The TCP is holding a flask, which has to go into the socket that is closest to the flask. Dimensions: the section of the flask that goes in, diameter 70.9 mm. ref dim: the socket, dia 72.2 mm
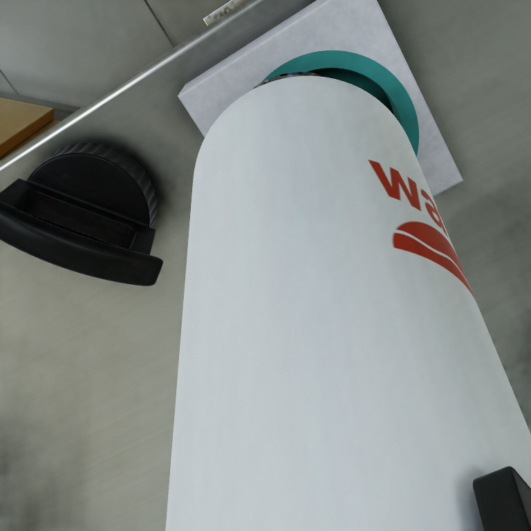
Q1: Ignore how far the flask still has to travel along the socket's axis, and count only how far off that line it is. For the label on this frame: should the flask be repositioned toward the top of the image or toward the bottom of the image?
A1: Bottom
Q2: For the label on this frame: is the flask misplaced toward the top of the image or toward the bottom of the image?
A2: Top
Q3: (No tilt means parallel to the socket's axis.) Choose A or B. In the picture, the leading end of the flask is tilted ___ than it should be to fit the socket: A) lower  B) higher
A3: B
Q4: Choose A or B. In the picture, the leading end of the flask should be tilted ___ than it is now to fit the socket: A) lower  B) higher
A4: A
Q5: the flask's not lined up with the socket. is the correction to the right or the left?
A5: to the right
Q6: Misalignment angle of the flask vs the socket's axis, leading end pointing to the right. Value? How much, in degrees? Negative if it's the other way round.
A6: -3
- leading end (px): [296, 136]
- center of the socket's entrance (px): [327, 145]
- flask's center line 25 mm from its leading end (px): [301, 166]
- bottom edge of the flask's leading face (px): [293, 192]
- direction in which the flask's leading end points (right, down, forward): [-0.04, -0.67, 0.74]
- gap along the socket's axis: 13.6 mm
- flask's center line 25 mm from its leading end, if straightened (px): [298, 151]
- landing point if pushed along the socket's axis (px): [295, 129]
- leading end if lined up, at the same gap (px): [330, 153]
